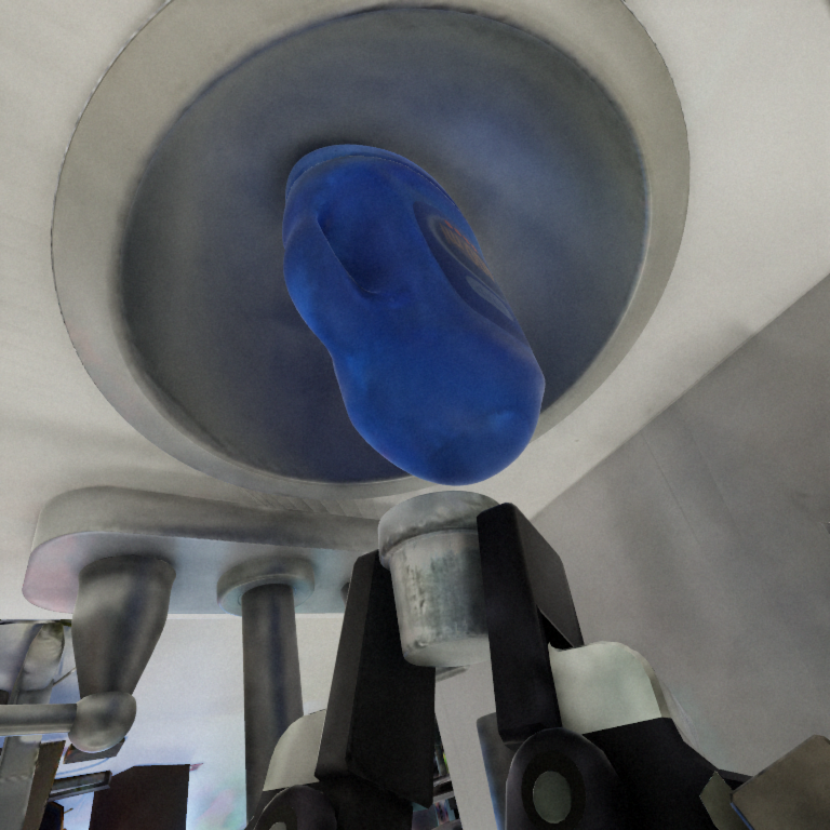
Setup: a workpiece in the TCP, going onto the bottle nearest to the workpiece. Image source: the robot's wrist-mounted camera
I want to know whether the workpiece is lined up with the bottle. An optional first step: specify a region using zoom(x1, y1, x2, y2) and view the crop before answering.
zoom(290, 320, 630, 660)
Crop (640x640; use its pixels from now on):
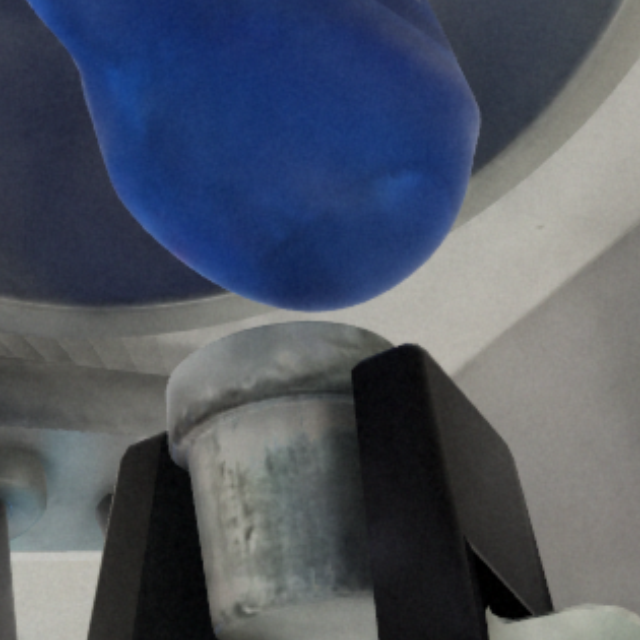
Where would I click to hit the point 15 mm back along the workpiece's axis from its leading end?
(304, 522)
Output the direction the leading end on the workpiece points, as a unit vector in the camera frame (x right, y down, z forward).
[-0.09, -0.76, 0.64]
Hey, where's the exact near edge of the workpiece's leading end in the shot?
(258, 323)
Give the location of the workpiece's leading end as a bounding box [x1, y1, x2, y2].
[166, 318, 403, 433]
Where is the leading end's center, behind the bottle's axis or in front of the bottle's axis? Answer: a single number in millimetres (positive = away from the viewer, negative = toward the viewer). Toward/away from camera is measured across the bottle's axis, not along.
1.8
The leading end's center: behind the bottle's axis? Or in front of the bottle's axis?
Behind
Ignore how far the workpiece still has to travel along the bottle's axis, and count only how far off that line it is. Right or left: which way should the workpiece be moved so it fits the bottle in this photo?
right
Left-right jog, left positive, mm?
-9.5 mm
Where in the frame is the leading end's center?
(285, 381)
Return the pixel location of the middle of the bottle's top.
(336, 266)
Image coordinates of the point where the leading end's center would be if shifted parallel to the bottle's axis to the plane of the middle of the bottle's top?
(259, 303)
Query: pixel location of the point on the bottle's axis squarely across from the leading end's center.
(367, 343)
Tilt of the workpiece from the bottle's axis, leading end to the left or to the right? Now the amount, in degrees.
9° right
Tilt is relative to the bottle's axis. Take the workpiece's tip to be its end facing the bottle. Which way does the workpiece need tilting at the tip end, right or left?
Left
